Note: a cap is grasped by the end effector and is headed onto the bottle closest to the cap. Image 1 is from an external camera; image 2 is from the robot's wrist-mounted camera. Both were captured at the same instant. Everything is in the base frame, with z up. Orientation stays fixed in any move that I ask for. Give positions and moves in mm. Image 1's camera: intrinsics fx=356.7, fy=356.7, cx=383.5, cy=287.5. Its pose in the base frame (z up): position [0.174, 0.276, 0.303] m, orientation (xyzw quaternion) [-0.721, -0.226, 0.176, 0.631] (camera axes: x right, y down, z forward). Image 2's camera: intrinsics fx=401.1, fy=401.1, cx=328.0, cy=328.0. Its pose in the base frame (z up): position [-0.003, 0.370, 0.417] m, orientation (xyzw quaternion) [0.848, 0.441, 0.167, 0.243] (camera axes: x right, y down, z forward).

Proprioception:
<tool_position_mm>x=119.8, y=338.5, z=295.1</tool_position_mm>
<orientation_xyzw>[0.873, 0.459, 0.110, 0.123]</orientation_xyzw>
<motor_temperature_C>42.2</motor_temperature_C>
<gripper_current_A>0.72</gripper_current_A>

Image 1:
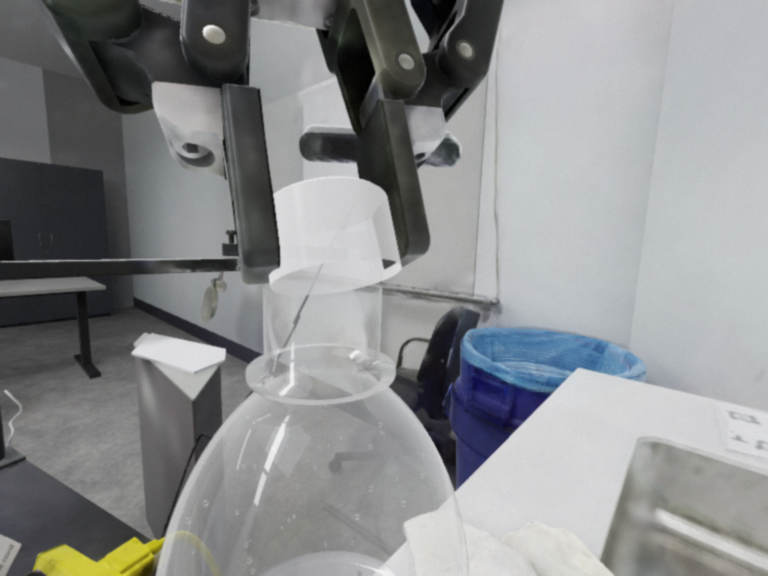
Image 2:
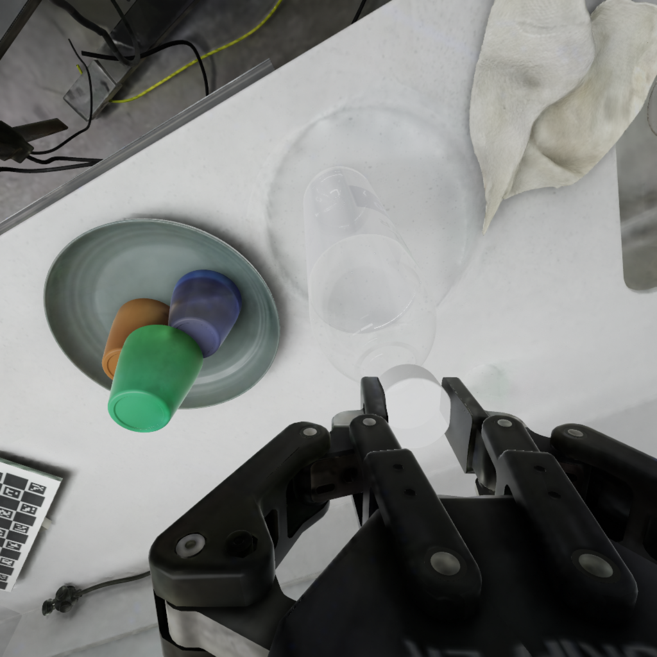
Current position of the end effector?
x=119.8, y=338.5, z=295.1
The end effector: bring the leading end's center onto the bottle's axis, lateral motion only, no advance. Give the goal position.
x=119.2, y=334.6, z=295.1
